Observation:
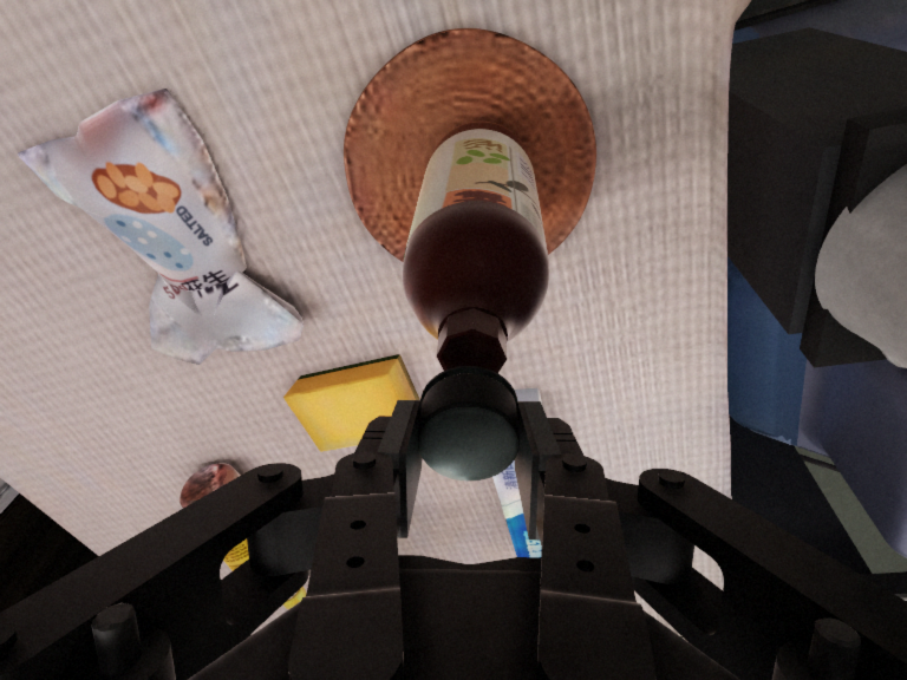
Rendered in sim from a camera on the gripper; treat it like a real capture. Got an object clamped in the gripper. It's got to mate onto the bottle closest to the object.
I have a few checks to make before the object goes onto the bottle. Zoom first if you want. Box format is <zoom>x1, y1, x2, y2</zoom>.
<zoom>400, 310, 590, 500</zoom>
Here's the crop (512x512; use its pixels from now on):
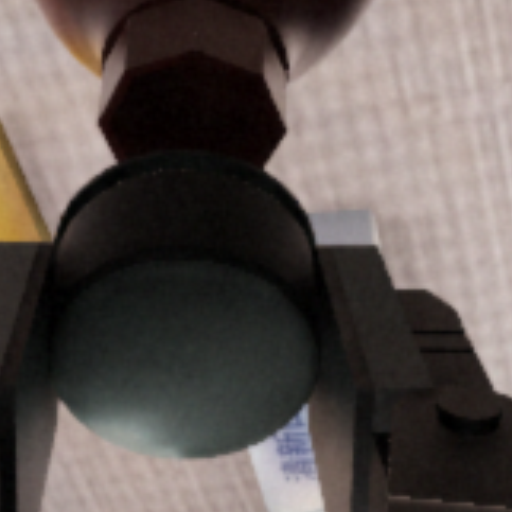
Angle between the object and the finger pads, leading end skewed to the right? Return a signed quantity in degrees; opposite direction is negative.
1
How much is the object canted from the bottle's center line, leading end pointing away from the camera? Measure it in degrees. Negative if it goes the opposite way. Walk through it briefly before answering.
Leading end at (184, 257)
10 mm back along its center line: (183, 316)
If it were straight, that would be at (181, 321)
The difference has a component of 5.3 px nearer to the camera
At about 6.6 px/mm, that's 5.3 / 6.6 = 0.8 mm
Its tail end leans asin(0.8 / 10) = 5° that way, so its leading end points further from the camera
=> 5
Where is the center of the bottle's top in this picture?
(191, 126)
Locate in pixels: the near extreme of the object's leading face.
(189, 148)
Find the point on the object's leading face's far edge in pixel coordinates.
(180, 355)
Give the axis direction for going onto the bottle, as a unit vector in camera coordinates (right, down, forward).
[0.05, -0.59, 0.80]
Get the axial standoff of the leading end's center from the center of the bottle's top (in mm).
23.5 mm
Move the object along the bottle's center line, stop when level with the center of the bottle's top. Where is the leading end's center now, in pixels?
(190, 128)
